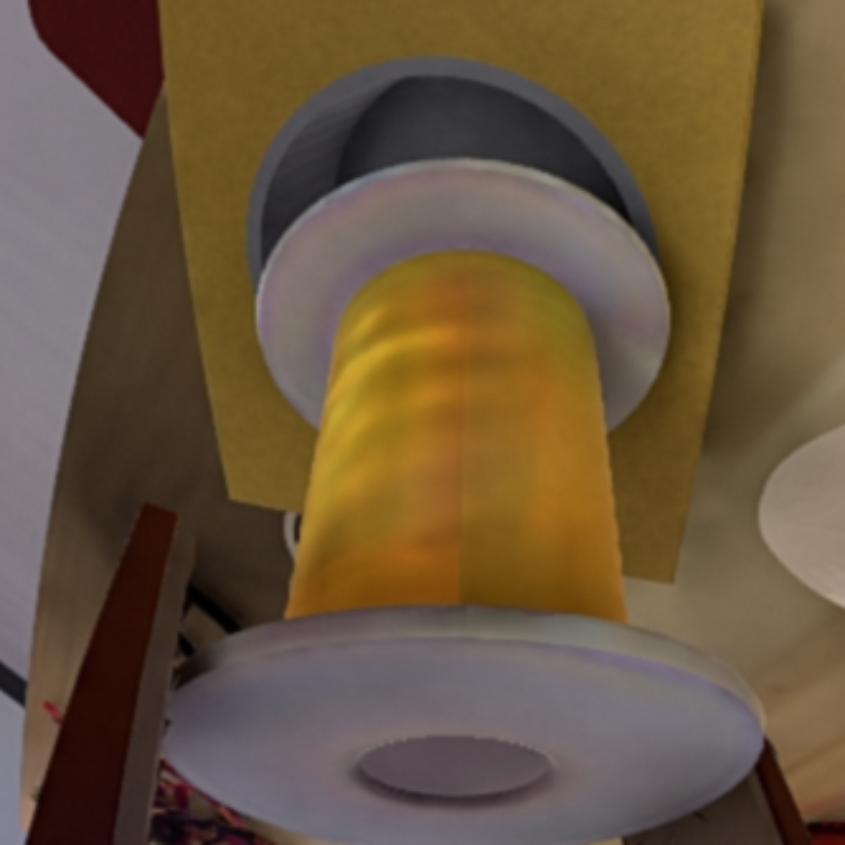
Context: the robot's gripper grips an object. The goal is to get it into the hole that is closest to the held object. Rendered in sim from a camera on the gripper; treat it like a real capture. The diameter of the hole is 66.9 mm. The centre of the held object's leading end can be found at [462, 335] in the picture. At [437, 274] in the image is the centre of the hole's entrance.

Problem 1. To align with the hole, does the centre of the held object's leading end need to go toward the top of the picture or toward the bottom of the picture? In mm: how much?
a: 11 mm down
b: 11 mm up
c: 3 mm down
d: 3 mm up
d
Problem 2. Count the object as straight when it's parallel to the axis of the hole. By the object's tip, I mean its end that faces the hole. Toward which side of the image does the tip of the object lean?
Left
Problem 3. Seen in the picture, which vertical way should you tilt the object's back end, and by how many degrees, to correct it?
Up, 15°
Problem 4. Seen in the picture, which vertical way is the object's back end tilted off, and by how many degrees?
Down, 15°
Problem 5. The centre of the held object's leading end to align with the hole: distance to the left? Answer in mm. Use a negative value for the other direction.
+9
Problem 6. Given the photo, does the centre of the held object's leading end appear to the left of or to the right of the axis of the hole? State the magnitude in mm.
9 mm right
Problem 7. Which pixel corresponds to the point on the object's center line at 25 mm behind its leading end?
[456, 464]
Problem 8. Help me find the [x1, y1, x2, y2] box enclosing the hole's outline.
[261, 75, 641, 441]
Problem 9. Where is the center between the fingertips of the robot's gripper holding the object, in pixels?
[443, 688]
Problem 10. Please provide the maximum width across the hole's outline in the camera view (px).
396
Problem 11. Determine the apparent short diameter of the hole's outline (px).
350
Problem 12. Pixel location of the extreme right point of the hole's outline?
[640, 294]
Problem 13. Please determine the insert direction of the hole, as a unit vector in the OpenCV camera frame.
[0.25, -0.55, 0.80]
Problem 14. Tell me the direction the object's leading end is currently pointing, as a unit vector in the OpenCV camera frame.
[-0.01, -0.76, 0.65]
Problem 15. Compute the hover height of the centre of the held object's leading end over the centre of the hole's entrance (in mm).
15
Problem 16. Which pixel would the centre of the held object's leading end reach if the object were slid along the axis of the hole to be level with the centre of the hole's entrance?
[490, 297]
